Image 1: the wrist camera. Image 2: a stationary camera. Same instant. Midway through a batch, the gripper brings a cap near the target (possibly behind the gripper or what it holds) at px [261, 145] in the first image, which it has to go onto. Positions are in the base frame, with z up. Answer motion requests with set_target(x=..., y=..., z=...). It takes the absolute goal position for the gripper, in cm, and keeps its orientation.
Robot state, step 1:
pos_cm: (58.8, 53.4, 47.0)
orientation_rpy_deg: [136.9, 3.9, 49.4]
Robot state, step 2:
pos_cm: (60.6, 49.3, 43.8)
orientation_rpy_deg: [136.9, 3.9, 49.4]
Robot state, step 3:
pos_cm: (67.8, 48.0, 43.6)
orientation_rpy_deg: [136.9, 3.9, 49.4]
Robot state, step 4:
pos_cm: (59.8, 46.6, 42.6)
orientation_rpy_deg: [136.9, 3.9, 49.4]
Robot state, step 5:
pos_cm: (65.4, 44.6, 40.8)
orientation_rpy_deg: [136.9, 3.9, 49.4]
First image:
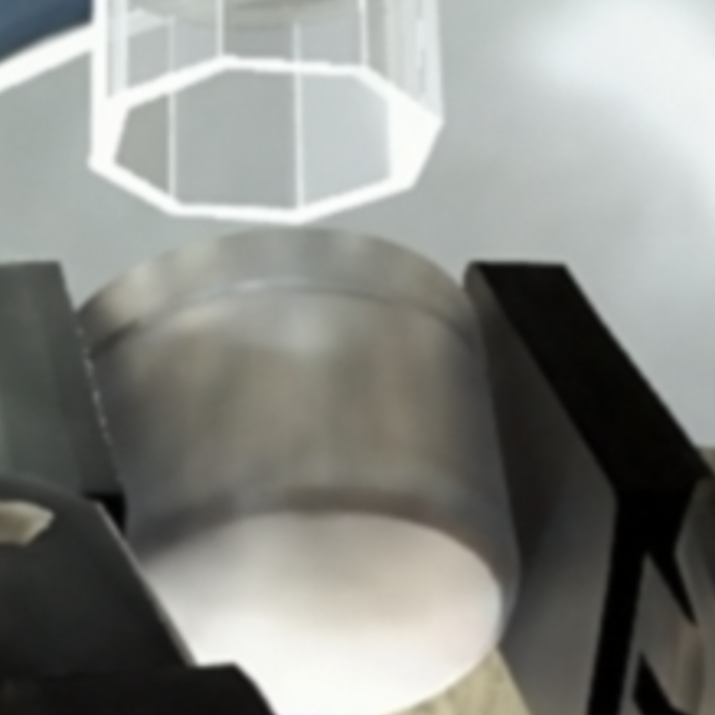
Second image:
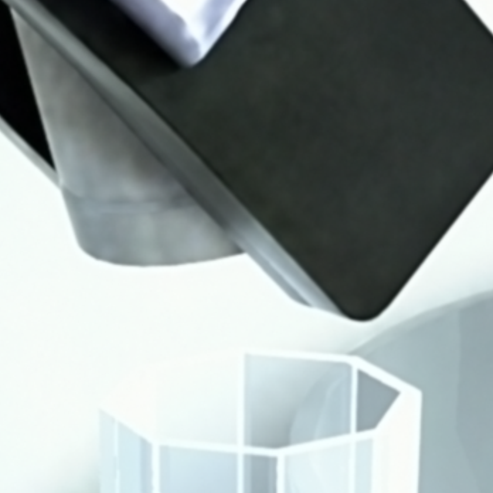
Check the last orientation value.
[136.9, 3.9, 49.4]

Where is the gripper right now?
(65.4, 44.6, 40.8)

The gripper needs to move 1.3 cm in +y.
set_target(x=65.4, y=45.9, z=40.8)

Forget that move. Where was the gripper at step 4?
(59.8, 46.6, 42.6)
